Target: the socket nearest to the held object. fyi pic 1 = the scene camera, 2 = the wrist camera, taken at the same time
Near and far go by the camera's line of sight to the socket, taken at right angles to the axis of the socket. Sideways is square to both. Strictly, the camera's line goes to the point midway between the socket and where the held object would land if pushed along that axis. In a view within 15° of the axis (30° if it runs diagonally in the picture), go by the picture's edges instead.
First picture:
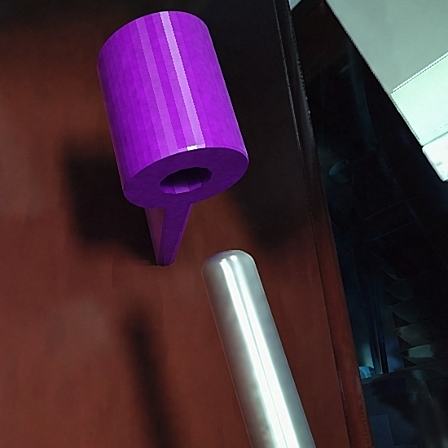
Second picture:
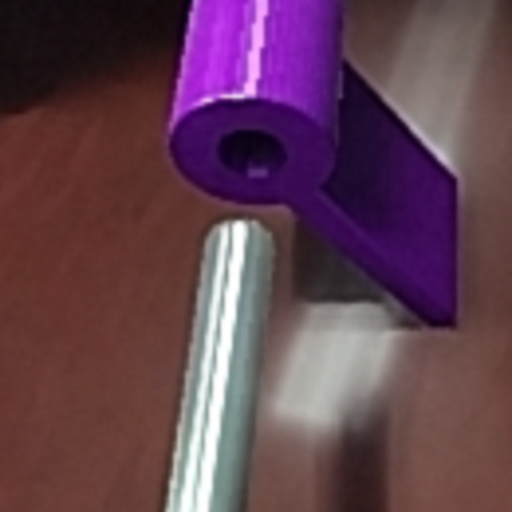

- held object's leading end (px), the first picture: x=223, y=255
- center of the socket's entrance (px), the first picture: x=185, y=180
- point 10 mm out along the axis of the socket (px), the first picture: x=196, y=223
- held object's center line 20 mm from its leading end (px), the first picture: x=254, y=356
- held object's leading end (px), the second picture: x=241, y=232
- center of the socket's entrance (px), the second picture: x=251, y=153
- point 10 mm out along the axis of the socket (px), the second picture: x=245, y=203
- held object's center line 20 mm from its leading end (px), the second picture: x=227, y=345
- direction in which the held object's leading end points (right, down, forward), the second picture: [0.12, -0.78, 0.62]
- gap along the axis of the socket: 18.6 mm
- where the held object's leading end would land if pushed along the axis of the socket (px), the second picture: x=253, y=136
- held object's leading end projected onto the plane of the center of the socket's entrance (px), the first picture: x=200, y=171
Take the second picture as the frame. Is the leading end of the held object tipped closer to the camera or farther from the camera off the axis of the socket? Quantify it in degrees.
2 degrees farther
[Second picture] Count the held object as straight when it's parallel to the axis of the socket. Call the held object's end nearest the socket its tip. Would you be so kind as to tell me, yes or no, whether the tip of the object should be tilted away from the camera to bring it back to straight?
No
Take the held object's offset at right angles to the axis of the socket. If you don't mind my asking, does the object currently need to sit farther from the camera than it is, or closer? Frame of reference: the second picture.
farther
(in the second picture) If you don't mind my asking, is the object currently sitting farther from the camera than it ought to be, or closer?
closer
